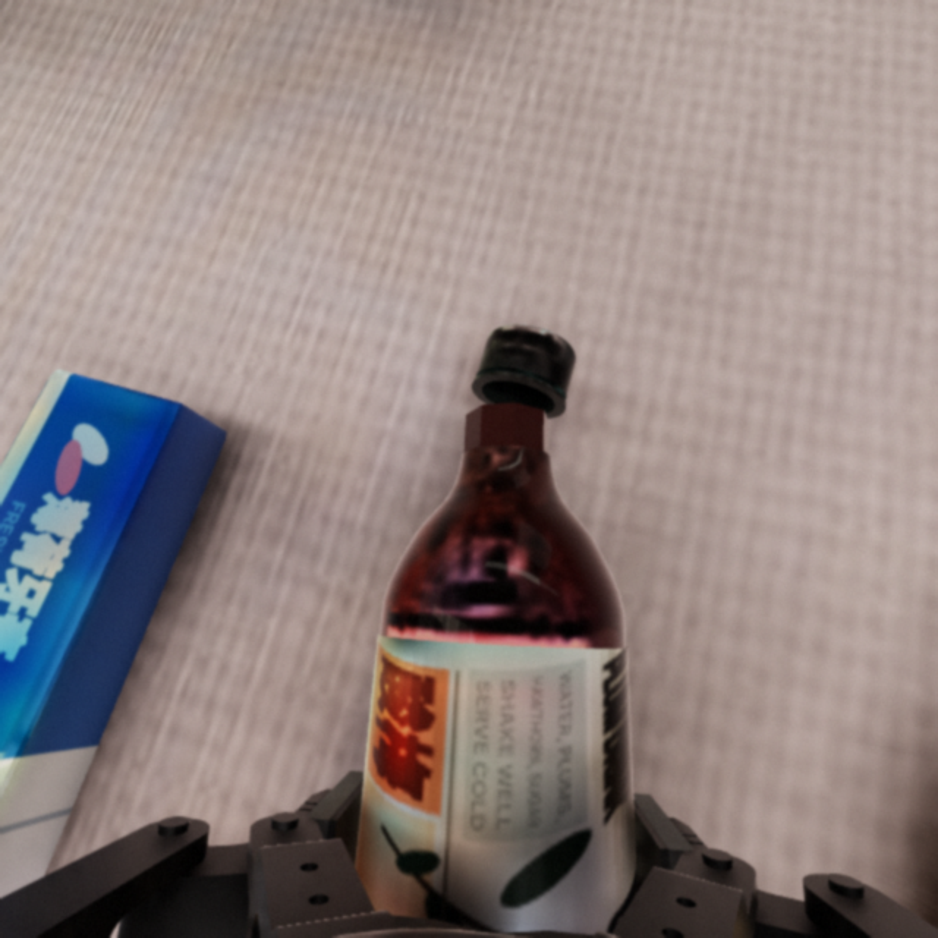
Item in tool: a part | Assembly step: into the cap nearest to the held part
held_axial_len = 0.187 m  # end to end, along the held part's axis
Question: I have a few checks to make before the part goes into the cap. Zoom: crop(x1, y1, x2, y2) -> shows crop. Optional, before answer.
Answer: crop(200, 260, 640, 700)
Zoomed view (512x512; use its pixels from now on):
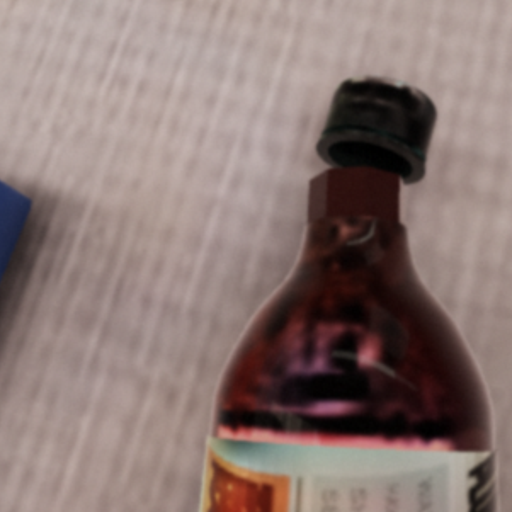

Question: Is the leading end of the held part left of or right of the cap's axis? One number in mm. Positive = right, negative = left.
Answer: -1.4

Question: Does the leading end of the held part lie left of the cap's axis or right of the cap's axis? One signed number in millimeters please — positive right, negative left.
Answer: -1.4

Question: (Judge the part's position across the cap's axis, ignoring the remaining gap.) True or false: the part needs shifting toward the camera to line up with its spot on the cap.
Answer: False

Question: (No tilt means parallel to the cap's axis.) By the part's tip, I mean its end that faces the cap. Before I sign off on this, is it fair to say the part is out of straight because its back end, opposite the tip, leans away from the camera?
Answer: No

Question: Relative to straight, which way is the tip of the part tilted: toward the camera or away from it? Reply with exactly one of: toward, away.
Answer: away

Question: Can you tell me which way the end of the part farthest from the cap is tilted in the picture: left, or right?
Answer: Right

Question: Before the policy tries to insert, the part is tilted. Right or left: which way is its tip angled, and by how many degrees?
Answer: Left, 12.8 degrees
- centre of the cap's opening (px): (369, 161)
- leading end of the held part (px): (357, 184)
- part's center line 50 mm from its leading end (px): (351, 391)
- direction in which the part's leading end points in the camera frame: [0.05, -0.96, 0.27]
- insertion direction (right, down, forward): [0.27, -0.93, 0.24]
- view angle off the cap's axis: 67.7°
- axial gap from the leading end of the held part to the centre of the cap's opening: 10.1 mm
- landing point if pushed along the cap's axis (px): (368, 147)
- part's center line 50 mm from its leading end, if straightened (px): (302, 383)
